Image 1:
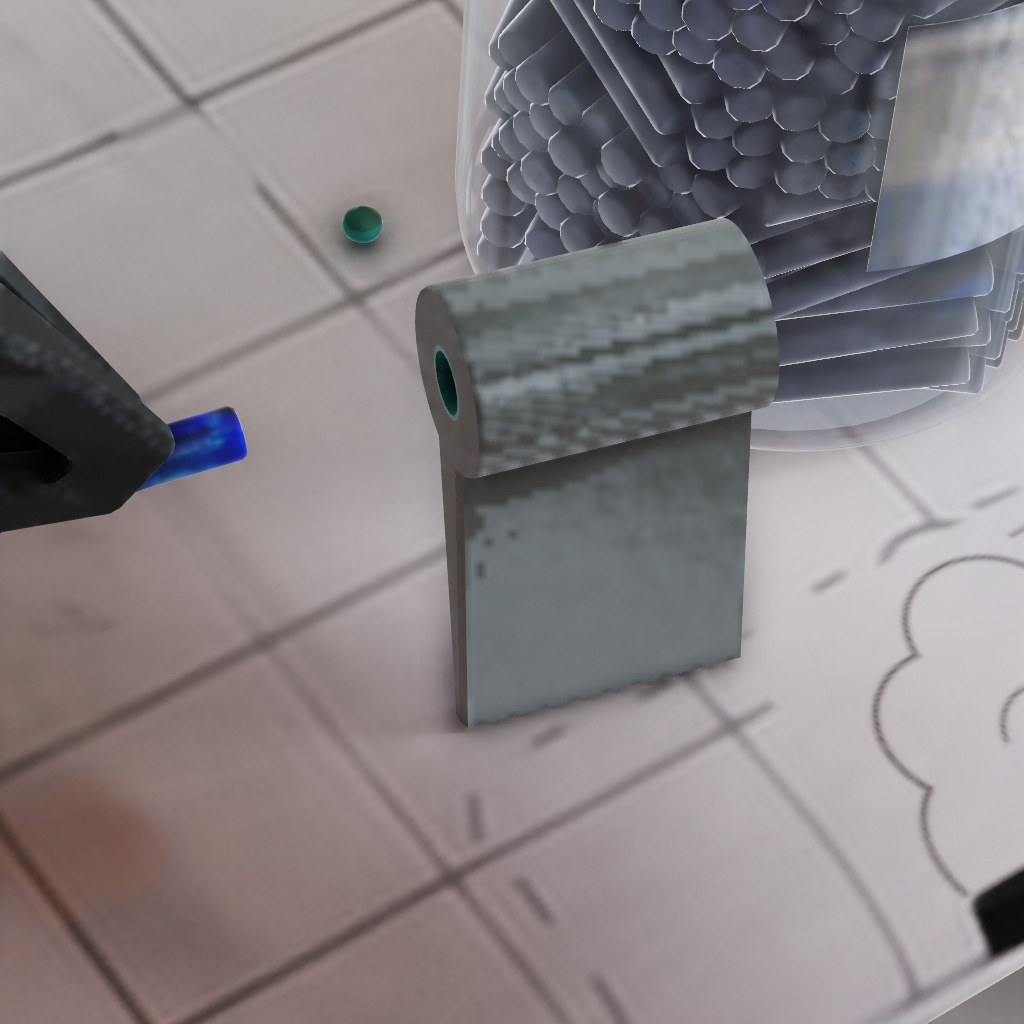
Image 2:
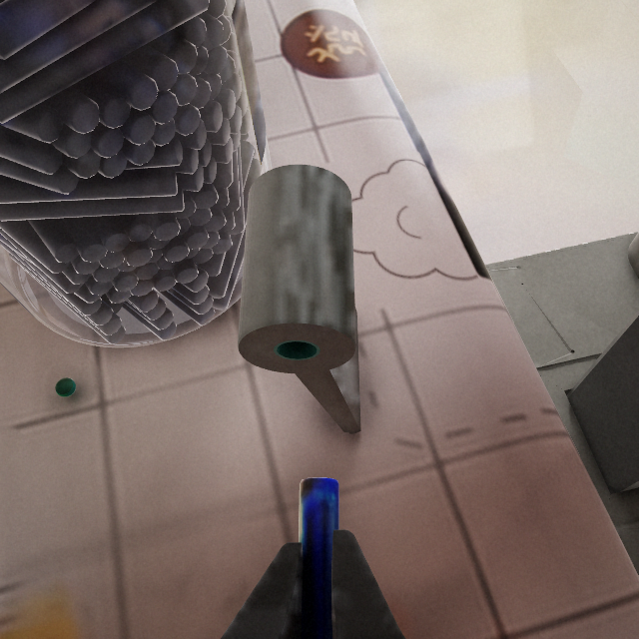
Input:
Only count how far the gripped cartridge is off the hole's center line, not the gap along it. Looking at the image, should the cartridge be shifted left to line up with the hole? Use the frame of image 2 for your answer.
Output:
Yes
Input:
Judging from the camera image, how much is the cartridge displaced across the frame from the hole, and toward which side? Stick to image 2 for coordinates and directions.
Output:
4.9 mm toward the right
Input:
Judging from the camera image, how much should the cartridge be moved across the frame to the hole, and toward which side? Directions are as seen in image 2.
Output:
4.9 mm toward the left
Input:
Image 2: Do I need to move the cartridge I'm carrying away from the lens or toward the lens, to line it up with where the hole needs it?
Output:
I need to move it away from the lens.
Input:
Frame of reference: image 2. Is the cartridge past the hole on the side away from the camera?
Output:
No
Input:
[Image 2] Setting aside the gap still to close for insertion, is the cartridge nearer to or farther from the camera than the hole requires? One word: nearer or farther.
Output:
nearer
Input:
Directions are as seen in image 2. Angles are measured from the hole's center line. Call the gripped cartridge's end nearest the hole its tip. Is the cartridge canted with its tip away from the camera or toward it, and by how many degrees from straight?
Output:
Tip toward the camera, 6°
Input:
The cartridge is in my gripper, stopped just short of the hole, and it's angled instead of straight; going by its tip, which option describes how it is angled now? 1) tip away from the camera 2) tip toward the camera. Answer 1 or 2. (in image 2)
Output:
2
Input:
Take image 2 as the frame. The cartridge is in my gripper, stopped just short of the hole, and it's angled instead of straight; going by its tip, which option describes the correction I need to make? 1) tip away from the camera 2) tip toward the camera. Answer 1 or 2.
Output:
1
